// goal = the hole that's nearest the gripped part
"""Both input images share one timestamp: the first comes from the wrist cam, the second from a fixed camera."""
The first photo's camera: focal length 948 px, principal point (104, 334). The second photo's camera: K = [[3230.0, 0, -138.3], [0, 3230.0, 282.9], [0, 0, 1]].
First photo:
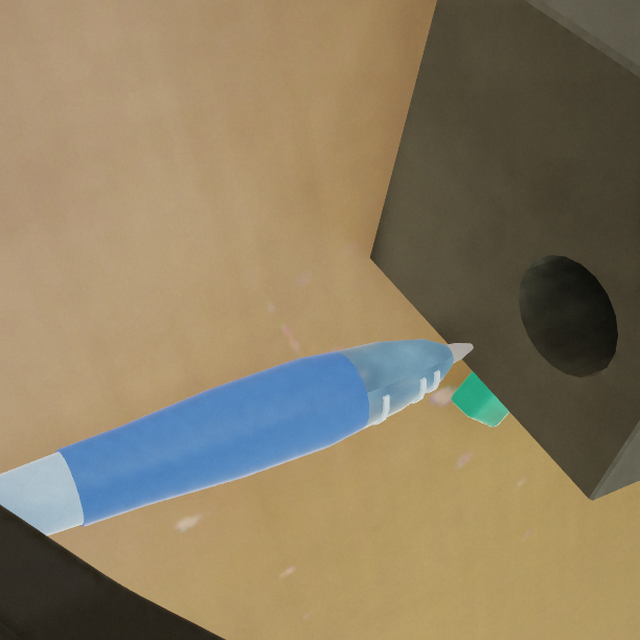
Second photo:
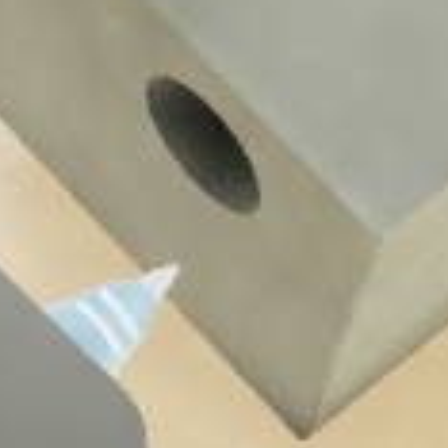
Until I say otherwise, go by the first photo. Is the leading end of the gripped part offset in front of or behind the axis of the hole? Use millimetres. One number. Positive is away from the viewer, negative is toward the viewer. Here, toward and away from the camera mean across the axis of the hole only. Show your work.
The first photo: leading end at (471, 346), hole at (565, 316)
The second photo: leading end at (176, 267), hole at (202, 145)
Let g be the gap along the axis, d the offset away from the first photo's camera, and s the offset downward in the first photo
s ≈ -0.5 mm
In the first photo it looks 11.7 mm out along the axis: 0.77 g + 0.64 d = 11.7
In the second photo it looks 7.6 mm across the axis (down is positive): 0.96 d + 0.28 s = 7.6
Solving: g = 8.5 mm, d = 8.1 mm
So: 8.1
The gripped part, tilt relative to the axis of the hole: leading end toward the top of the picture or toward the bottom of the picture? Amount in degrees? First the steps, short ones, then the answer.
Leading end at (471, 346)
50 mm back along its center line: (117, 471)
If it were straight, that would be at (119, 472)
The difference has a component of 1.4 px toward the top of the picture
At about 8.63 px/mm, that's 1.4 / 8.63 = 0.2 mm
Its tail end leans asin(0.2 / 50) = 0° that way
So: 0°
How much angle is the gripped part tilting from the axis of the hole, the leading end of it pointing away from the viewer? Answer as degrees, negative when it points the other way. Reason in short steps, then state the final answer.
If it were straight, the gripped part would be seen about 55° from end-on
It's seen about 56° from end-on
Its tail end leans 56 - 55 = 1° away from the viewer, so its leading end points toward the viewer
So: -1
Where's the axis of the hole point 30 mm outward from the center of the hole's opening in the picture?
(359, 390)
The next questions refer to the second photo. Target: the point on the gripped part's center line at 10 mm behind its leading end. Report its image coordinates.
(95, 331)
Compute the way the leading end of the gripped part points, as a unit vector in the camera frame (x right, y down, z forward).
[0.77, -0.59, 0.25]
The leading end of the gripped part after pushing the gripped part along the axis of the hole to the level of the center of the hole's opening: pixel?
(243, 215)
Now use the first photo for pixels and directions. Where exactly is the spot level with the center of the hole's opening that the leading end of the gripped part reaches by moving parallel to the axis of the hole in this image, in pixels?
(524, 327)
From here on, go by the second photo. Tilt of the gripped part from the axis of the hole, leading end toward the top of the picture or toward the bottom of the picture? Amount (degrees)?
1° up
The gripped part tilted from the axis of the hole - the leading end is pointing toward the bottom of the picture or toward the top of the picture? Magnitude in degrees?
1° up
